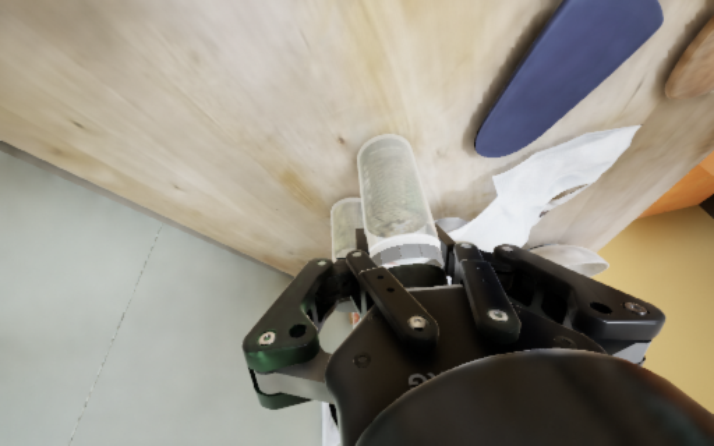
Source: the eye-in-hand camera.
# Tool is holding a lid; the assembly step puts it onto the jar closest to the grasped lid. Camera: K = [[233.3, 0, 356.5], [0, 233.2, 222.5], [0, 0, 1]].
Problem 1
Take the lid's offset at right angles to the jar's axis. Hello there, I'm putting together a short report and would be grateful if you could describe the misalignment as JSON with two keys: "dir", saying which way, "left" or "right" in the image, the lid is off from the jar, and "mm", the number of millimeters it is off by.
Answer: {"dir": "left", "mm": 2.4}
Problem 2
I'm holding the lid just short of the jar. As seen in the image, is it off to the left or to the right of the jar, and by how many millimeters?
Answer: To the left, 2.4 mm
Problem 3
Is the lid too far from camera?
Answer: Yes
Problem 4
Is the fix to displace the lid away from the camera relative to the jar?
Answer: No
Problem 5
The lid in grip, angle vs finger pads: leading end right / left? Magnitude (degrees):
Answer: Hard to tell from this view: probably between 36° left and 10° right. I'd look again from closer, or from another side.
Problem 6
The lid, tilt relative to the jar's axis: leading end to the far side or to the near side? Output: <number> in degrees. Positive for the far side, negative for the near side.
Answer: 4
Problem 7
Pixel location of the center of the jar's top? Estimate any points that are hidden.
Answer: [406, 272]
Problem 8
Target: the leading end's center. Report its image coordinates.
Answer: [404, 281]
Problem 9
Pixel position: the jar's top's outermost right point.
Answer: [443, 265]
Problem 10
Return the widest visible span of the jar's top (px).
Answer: 73 px
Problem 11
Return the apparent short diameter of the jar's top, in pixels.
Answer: 24 px
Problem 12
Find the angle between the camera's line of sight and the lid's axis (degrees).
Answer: 69°
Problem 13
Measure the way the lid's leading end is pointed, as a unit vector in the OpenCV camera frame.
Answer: [-0.07, -0.80, 0.59]
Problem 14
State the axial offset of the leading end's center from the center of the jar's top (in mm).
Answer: 3.1 mm
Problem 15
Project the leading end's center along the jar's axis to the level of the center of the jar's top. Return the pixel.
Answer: [403, 276]
